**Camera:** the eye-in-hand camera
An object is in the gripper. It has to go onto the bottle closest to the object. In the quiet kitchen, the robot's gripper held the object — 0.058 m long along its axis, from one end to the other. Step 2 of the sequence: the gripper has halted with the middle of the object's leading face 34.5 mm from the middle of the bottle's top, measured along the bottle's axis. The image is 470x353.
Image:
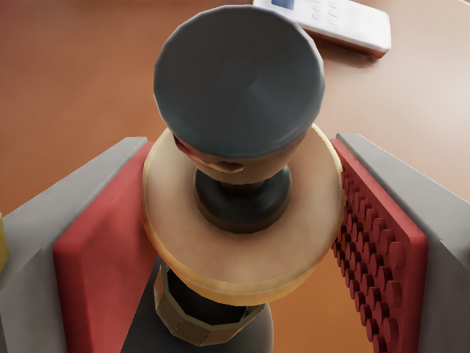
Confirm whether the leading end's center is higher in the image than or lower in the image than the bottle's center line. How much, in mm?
lower, 0.2 mm
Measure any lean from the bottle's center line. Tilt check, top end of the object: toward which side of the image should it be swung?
Right
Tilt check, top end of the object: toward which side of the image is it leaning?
Left
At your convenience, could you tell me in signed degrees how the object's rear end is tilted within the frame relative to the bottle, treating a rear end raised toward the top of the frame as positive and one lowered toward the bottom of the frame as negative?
-11°
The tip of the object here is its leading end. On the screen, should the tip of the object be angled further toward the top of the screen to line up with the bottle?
No
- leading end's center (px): [243, 220]
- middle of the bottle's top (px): [217, 273]
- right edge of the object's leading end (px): [328, 224]
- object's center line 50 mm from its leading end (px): [240, 108]
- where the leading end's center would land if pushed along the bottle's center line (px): [211, 274]
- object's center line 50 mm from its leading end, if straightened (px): [341, 57]
